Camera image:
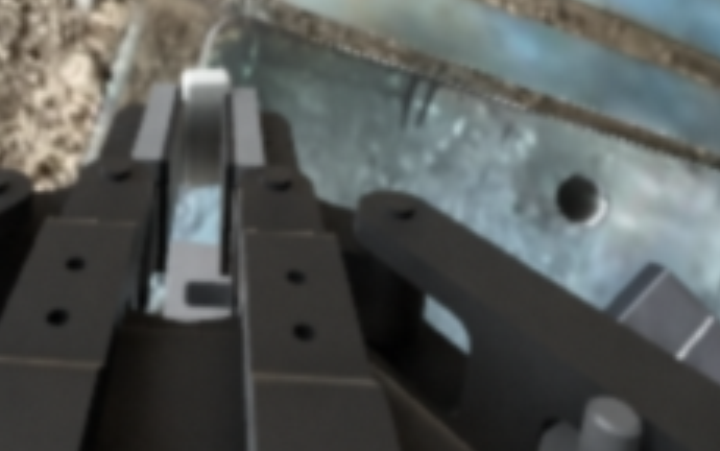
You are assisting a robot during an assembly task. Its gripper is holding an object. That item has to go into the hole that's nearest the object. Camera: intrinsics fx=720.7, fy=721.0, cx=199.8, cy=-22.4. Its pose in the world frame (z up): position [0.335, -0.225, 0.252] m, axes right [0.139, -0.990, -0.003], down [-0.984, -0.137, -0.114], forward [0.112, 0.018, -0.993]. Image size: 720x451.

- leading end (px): (202, 181)
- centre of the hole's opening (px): (209, 294)
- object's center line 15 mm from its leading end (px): (204, 125)
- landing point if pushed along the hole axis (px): (197, 267)
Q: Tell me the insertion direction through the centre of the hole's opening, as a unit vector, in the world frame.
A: [-0.87, -0.08, -0.49]
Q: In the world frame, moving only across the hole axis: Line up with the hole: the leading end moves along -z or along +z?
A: +z
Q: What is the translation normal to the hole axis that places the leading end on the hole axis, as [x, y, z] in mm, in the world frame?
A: [-3.6, -3.3, 6.9]
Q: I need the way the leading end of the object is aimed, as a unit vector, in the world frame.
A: [-0.86, -0.09, -0.49]
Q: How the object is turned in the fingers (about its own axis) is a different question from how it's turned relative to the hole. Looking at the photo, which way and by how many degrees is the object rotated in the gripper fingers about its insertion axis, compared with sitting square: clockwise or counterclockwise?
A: counterclockwise, 12.6°
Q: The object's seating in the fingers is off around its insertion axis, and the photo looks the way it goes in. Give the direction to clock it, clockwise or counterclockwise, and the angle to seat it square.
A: clockwise, 12.6°
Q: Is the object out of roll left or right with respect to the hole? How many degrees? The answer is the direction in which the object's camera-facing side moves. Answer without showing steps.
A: 11.8 degrees right
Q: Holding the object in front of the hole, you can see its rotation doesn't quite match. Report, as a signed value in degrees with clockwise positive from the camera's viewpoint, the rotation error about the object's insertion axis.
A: -11.8 degrees
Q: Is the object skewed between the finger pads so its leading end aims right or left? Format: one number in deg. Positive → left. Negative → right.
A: -0.1
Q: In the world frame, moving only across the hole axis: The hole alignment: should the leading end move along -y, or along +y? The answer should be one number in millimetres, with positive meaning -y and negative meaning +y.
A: 3.3
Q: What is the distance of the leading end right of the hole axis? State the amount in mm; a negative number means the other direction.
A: -3.2
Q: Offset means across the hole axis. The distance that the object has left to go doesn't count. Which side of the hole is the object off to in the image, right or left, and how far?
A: Left, 3.2 mm
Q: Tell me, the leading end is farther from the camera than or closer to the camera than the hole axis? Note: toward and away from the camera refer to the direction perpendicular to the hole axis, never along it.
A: farther
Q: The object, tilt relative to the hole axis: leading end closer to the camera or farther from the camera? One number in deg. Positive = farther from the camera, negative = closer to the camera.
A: 0.1
